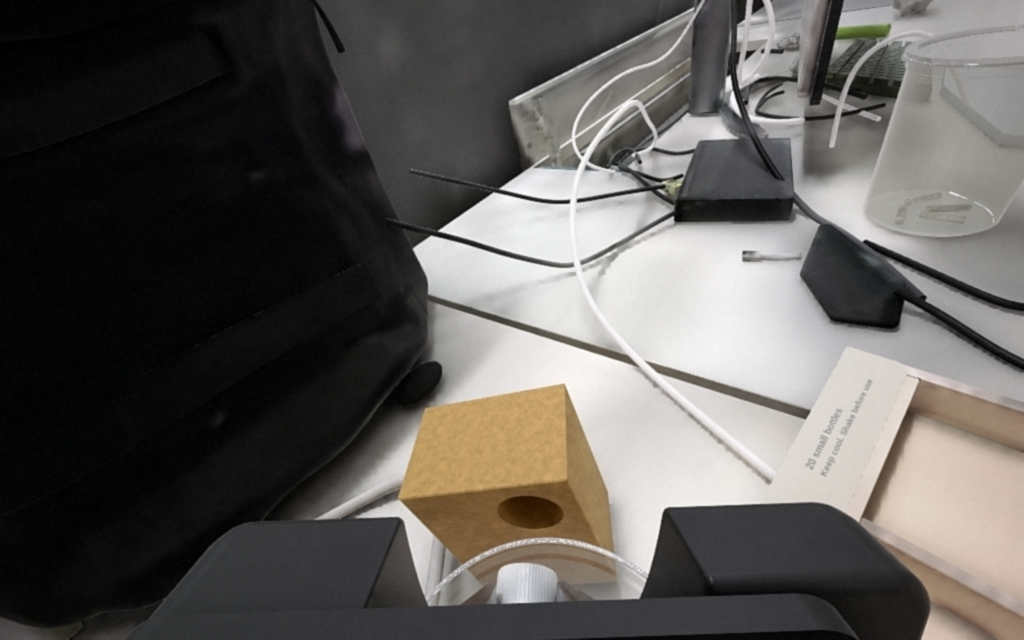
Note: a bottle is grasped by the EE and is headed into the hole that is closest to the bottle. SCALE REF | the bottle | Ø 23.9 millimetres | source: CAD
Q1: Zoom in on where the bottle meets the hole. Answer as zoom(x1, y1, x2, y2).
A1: zoom(450, 460, 620, 630)
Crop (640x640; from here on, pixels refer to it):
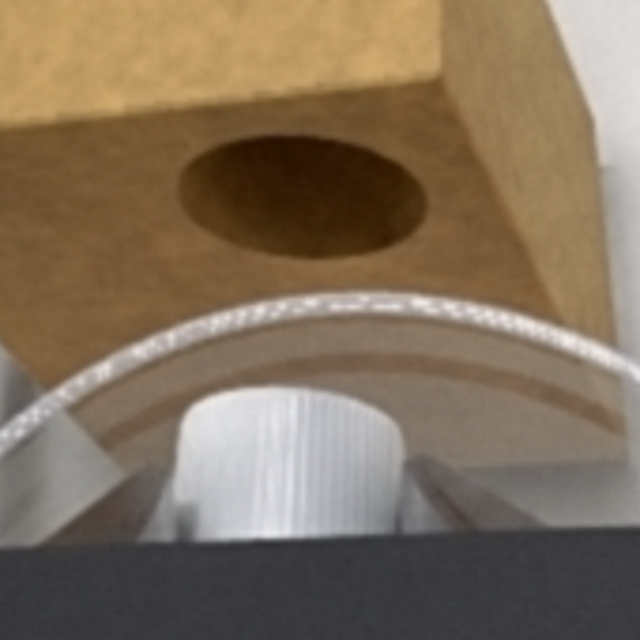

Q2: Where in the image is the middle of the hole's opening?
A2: (301, 200)

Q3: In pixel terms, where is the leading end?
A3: (292, 428)

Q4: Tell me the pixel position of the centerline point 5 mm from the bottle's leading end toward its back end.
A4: (289, 488)

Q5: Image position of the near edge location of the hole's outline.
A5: (304, 135)

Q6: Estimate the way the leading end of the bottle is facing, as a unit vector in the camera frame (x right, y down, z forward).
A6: [0.07, -0.63, 0.77]

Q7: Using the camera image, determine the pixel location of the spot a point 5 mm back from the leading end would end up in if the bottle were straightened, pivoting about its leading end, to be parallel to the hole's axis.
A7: (289, 488)

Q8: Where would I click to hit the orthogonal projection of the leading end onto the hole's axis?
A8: (291, 420)

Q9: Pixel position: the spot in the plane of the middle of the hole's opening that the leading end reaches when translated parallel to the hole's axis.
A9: (302, 208)

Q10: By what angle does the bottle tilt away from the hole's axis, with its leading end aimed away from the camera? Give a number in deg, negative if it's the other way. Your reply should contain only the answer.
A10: -0.5

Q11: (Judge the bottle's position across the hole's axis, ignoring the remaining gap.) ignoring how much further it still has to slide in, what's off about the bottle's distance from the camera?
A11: it's too far

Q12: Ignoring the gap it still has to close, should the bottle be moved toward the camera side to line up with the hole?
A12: Yes

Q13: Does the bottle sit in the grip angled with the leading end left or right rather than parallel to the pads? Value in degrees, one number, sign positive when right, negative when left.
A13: 5.4
